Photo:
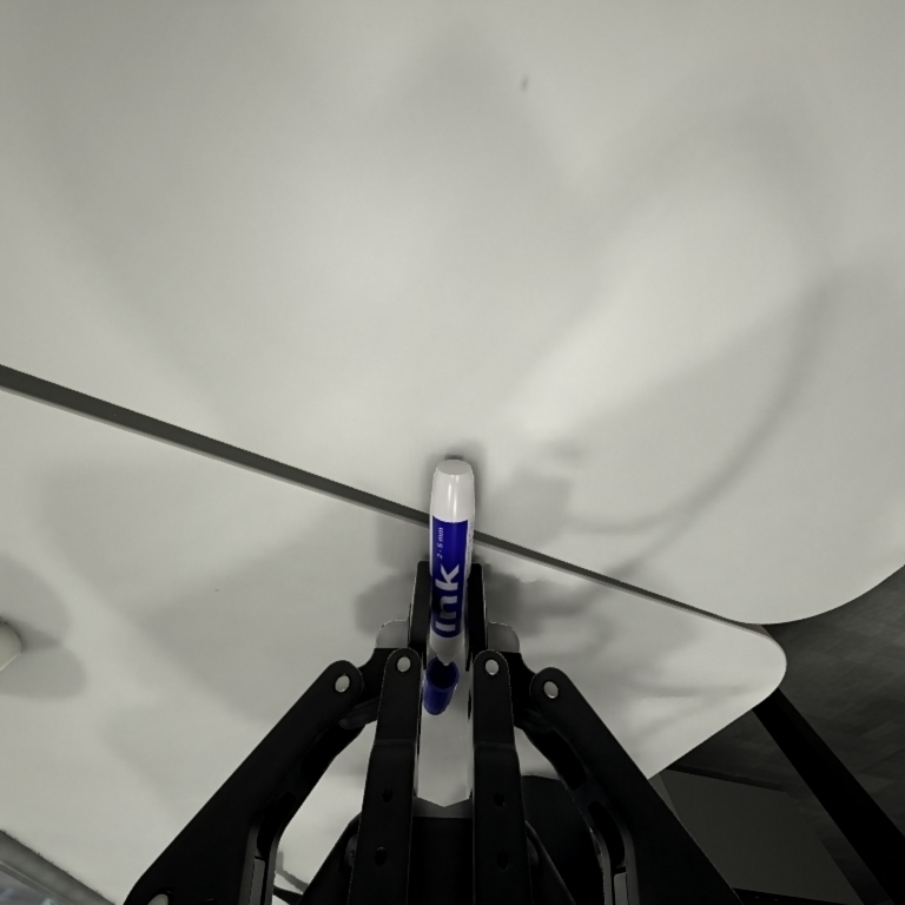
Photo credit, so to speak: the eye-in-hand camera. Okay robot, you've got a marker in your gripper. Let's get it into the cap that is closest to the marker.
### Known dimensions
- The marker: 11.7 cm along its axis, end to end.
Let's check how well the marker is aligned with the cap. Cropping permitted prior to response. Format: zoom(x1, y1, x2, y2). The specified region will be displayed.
zoom(390, 600, 510, 720)
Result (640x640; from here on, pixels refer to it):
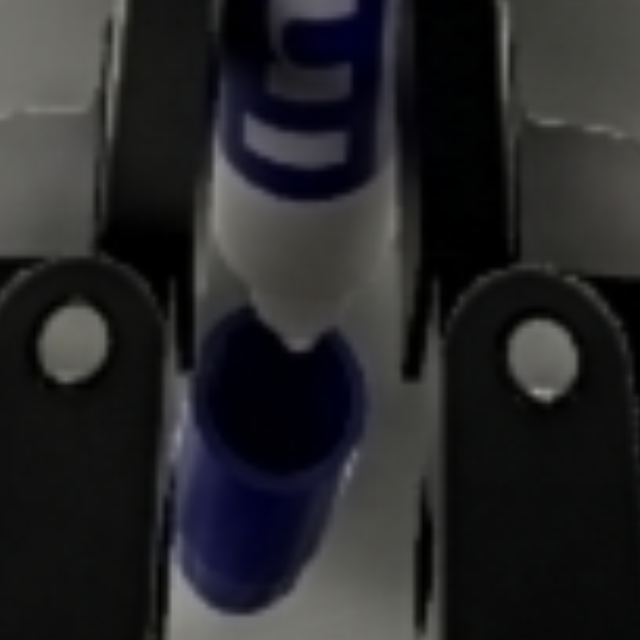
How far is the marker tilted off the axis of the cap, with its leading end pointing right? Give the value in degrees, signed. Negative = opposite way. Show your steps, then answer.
Leading end at (299, 329)
30 mm back along its center line: (308, 128)
If it were straight, that would be at (355, 129)
The difference has a component of 45.8 px left
At about 11.03 px/mm, that's 45.8 / 11.03 = 4.2 mm
Its back end leans asin(4.2 / 30) = 8° that way, so its leading end points right
Answer: 8
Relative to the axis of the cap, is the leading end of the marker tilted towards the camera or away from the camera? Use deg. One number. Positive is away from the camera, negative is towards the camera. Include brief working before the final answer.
Leading end at (299, 329)
30 mm back along its center line: (308, 128)
If it were straight, that would be at (355, 129)
The difference has a component of 12.9 px towards the camera
At about 9.73 px/mm, that's 12.9 / 9.73 = 1.3 mm
Its back end leans asin(1.3 / 30) = 2° that way, so its leading end points away from the camera
Answer: 2
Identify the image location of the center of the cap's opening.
(278, 392)
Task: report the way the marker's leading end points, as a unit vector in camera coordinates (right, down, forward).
[-0.04, 0.90, 0.42]
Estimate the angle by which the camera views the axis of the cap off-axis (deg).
31
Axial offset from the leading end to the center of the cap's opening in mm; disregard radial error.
10.5 mm
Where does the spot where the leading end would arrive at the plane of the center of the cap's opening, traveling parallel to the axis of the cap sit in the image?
(281, 393)
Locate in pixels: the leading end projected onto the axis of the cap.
(296, 328)
